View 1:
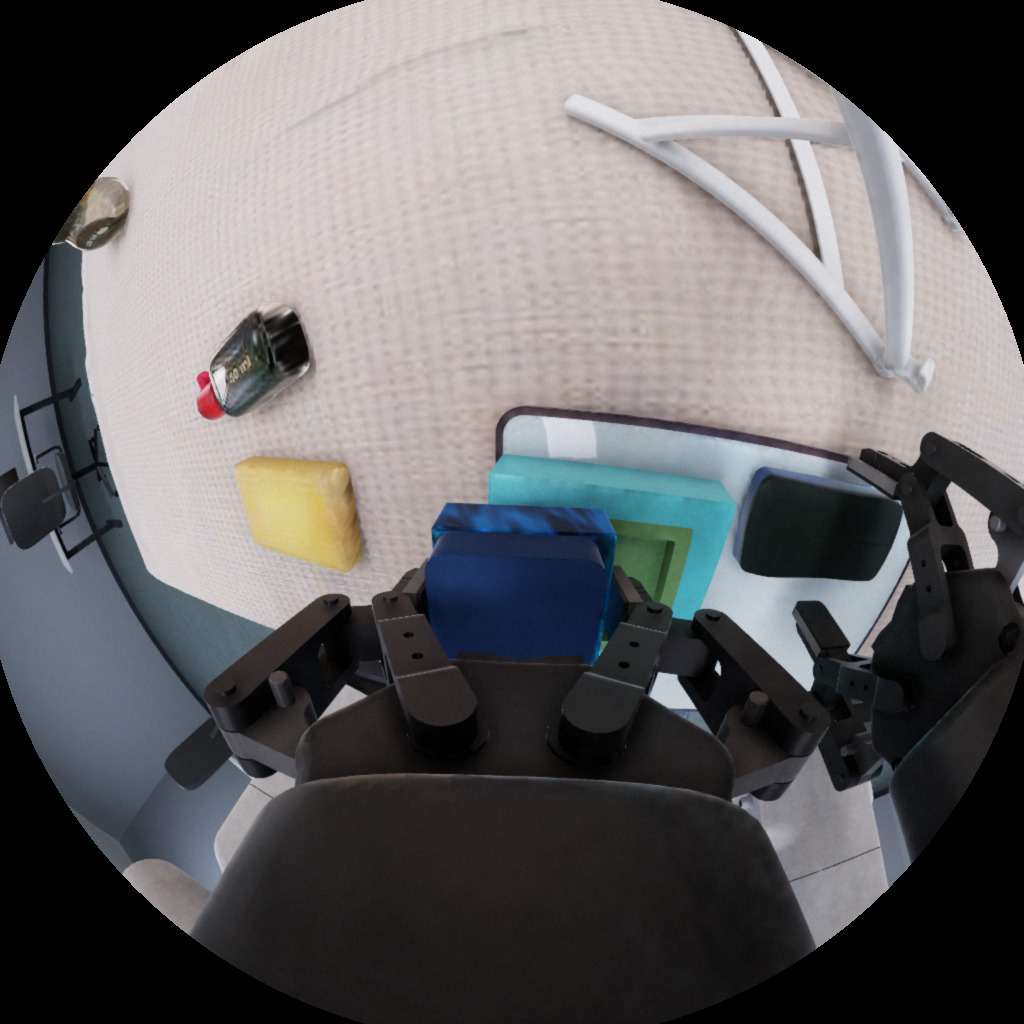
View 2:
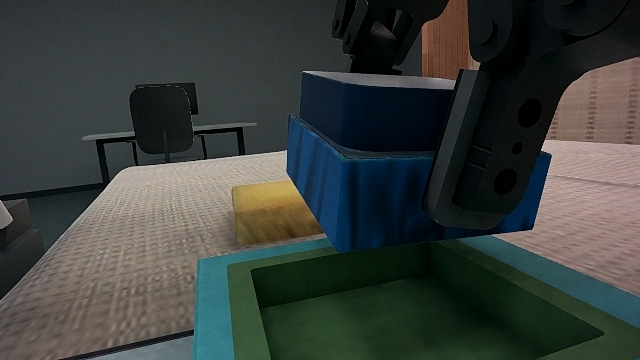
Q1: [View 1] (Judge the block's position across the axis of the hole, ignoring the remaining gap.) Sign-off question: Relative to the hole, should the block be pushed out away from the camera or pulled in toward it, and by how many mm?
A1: Out away from the camera, 17.7 mm

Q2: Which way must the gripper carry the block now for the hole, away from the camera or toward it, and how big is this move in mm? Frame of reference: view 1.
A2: Away from the camera, 17.7 mm.

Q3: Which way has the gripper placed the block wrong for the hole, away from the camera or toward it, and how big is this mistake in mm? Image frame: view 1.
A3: Toward the camera, 17.7 mm.

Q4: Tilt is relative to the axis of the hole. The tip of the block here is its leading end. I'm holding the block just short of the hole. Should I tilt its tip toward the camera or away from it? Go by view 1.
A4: Toward the camera.

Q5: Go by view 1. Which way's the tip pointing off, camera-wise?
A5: Away from the camera.

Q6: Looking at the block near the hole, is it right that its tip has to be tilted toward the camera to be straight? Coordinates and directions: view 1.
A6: Yes

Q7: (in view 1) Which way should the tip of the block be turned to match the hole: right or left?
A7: Right

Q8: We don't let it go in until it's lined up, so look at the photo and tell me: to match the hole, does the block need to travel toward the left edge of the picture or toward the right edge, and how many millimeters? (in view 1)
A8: Toward the right edge, 33.6 mm

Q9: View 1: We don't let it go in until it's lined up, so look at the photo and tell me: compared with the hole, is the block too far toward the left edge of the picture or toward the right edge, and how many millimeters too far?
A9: Toward the left edge, 33.6 mm
